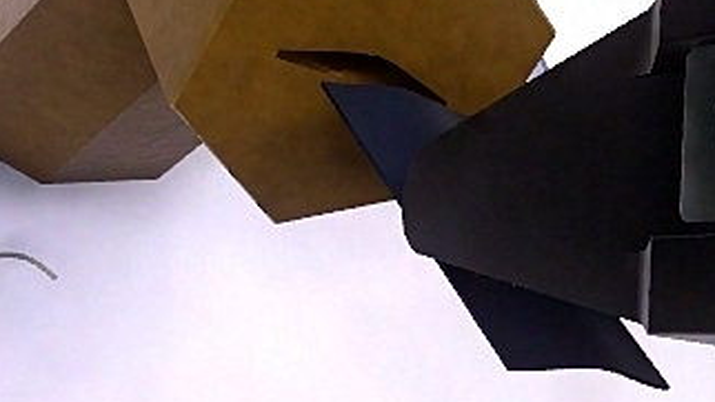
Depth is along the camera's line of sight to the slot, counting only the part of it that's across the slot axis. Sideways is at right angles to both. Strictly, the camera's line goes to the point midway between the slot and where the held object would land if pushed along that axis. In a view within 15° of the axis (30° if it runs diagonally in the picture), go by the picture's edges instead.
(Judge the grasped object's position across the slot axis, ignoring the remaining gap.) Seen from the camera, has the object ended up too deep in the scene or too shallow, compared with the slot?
Too deep
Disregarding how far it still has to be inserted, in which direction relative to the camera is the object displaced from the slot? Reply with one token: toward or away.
away
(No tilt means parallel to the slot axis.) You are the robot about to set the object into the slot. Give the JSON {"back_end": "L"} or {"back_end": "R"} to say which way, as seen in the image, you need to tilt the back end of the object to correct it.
{"back_end": "L"}
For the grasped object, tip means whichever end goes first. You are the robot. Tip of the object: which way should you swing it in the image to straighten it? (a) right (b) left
a
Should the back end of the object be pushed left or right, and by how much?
Left, 3°
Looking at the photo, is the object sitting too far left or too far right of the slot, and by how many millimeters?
Too far right, 1 mm
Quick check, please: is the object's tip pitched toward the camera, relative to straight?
Yes
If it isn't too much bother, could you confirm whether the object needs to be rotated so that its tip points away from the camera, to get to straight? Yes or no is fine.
Yes
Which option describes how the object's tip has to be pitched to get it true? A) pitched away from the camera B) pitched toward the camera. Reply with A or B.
A
